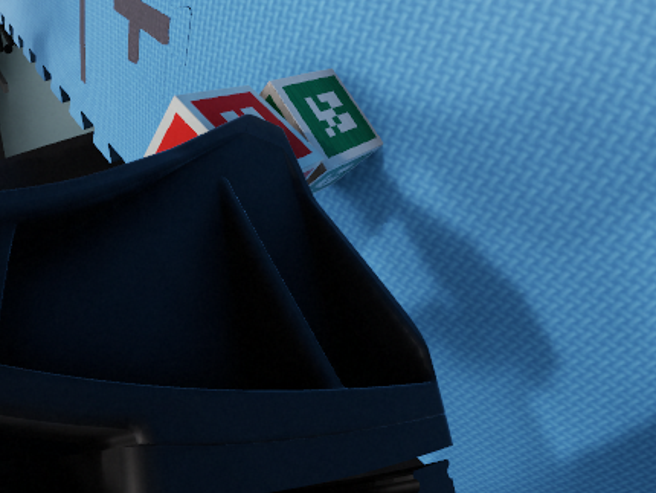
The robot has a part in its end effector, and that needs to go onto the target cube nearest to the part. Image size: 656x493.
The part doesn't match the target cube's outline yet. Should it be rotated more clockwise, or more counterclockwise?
It should be rotated more clockwise.
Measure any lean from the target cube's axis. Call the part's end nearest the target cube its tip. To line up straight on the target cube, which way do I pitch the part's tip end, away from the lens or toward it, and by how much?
Toward the lens, 15.4°
